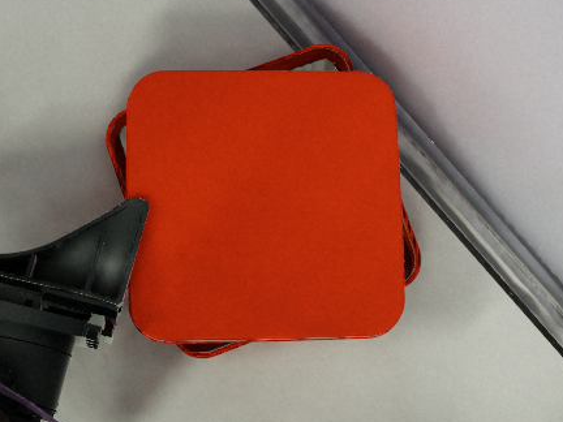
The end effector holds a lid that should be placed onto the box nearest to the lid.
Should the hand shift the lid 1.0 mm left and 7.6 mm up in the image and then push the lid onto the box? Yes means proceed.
No. Swing the lid's upper end 6° left and 5° down in the image, pivoting on its lower end. Turn it 18° counterclockwise, as seen from its upper end. Then make that move, and guide it straight on.
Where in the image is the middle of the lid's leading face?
[265, 204]
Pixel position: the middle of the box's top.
[263, 197]
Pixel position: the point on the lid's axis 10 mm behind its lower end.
[266, 202]
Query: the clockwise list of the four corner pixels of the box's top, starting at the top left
[97, 118], [341, 35], [430, 276], [183, 365]
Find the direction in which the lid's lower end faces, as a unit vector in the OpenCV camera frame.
[-0.16, 0.20, 0.97]
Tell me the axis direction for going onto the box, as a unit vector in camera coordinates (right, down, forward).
[-0.06, 0.11, 0.99]
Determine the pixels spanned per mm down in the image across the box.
1.4
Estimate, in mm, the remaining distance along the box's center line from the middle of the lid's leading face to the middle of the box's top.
Can't tell exactly from nearly end-on: roughly 0 to 79 mm. A look from the side would help.
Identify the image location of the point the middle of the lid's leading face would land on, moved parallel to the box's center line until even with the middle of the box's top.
[265, 208]
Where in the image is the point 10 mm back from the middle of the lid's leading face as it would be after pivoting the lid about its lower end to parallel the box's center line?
[265, 203]
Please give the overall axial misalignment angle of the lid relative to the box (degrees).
8°
